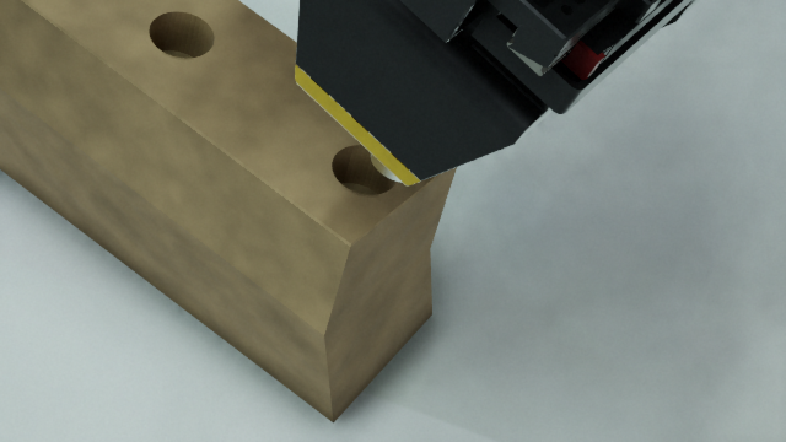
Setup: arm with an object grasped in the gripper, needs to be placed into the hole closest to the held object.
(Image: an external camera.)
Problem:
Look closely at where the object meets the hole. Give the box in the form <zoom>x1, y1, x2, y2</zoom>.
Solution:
<zoom>290, 90, 480, 280</zoom>
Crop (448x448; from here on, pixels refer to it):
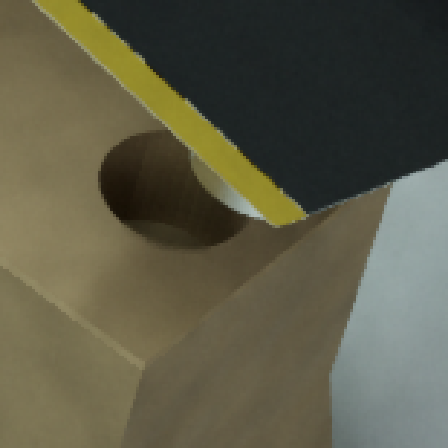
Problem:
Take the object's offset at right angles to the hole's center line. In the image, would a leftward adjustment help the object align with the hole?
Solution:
Yes
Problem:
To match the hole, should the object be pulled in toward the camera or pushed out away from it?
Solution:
Pushed out
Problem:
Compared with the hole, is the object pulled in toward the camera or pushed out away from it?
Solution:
Pulled in
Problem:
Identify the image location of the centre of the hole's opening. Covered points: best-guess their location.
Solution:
(177, 189)
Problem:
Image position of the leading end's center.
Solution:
(262, 167)
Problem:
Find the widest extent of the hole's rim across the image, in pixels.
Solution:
158
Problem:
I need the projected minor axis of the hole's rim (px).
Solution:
112
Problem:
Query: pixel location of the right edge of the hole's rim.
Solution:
(253, 211)
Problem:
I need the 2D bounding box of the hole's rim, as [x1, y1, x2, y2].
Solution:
[99, 130, 254, 248]
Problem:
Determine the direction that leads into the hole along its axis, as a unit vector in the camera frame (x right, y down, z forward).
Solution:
[-0.20, 0.66, 0.72]
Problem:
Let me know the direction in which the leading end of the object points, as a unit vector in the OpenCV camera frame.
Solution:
[-0.21, 0.67, 0.71]
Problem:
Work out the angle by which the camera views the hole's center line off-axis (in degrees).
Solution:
44.7
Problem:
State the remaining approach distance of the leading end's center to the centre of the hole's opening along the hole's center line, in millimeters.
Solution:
9 mm
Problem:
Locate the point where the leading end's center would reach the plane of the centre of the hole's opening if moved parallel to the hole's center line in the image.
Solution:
(242, 230)
